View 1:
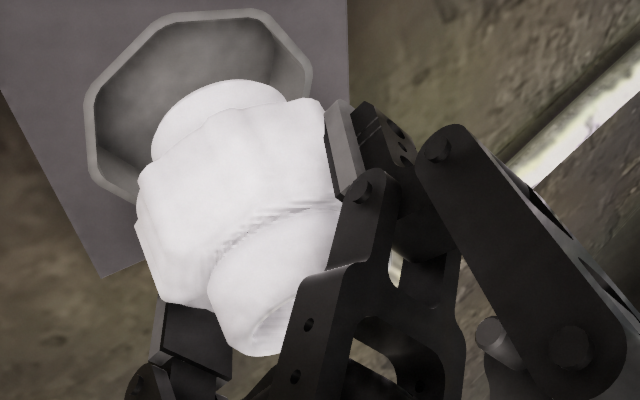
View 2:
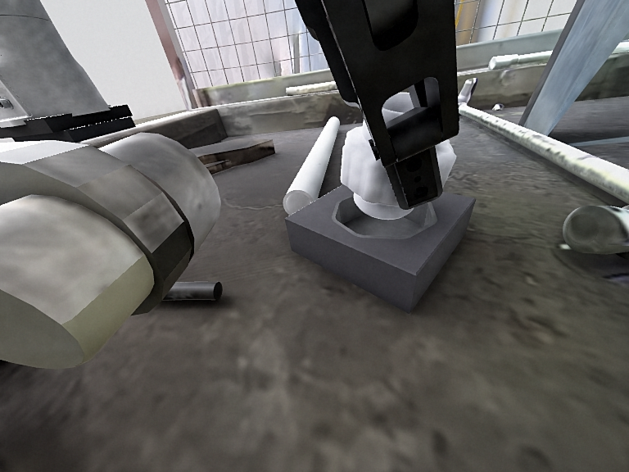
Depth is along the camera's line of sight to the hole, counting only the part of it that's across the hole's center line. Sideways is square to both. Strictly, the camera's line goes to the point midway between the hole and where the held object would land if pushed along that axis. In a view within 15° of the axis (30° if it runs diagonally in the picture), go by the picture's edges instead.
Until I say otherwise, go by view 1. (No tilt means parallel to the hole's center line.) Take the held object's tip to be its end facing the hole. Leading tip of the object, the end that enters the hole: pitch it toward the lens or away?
Away

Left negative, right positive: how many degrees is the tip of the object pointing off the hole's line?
7°

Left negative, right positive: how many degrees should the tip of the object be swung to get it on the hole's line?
-7°

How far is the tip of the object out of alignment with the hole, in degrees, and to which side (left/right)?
7 degrees, right

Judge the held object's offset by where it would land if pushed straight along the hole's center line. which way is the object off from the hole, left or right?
right
